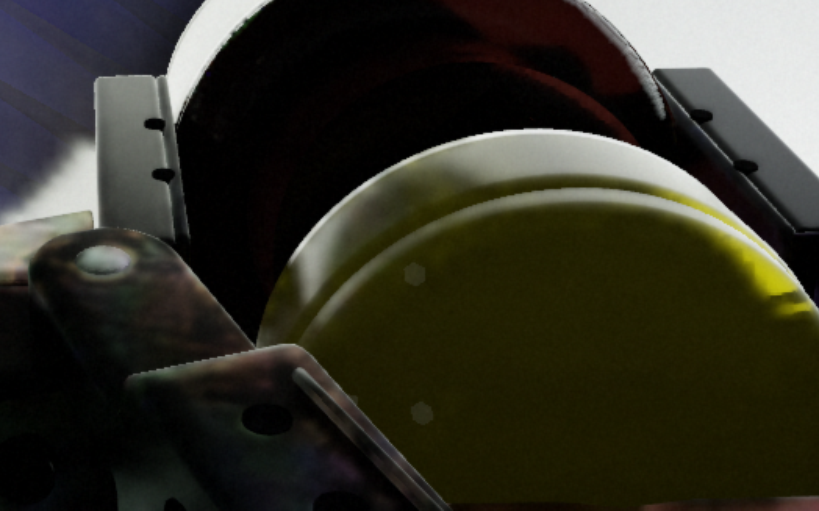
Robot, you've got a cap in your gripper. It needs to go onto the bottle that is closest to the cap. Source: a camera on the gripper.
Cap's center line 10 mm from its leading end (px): (550,444)
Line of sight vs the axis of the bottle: 16°
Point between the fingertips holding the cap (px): (392,154)
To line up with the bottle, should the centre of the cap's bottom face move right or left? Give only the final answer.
Left
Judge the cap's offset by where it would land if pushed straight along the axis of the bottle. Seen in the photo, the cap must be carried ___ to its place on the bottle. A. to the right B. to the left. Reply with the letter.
B
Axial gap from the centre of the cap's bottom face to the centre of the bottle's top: 8.5 mm
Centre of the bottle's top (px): (473,260)
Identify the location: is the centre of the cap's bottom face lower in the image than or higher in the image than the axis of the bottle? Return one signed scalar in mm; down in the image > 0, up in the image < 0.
+6.6
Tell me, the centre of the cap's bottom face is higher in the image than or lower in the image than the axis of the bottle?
Lower
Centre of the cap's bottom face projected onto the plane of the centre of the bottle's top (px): (491,341)
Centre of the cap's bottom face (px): (513,369)
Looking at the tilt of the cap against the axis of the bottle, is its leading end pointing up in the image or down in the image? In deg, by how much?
16° up
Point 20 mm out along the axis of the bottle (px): (528,319)
